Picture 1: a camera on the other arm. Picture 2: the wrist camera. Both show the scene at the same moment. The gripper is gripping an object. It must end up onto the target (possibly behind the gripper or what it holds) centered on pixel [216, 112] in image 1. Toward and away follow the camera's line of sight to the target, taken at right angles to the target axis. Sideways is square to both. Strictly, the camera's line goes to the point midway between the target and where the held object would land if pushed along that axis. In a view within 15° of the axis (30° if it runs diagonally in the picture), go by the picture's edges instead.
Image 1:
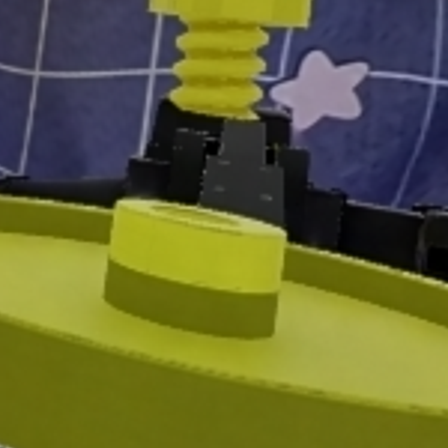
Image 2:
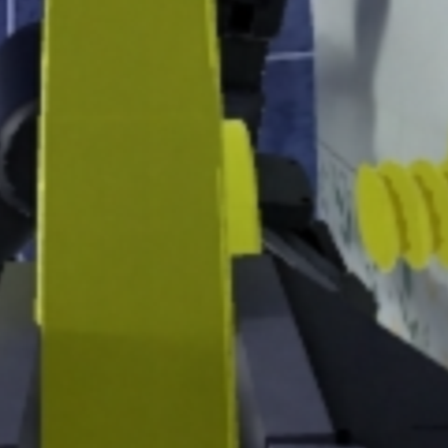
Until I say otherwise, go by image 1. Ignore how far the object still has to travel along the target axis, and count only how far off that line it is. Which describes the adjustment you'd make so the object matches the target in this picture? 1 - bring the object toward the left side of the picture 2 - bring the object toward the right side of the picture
2
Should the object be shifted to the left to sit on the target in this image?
No
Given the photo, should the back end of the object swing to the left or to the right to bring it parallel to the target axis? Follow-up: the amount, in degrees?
right, 0.7°
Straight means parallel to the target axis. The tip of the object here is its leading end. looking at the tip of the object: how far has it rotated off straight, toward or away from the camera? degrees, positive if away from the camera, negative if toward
+3.5°
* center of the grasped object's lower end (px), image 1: (199, 215)
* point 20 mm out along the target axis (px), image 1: (207, 191)
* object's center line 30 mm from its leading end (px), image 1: (183, 337)
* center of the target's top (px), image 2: (370, 214)
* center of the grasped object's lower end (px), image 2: (247, 220)
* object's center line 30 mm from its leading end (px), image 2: (105, 223)
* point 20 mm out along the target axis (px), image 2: (277, 217)
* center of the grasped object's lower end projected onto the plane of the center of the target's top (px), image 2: (367, 215)
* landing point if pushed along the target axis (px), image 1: (211, 112)
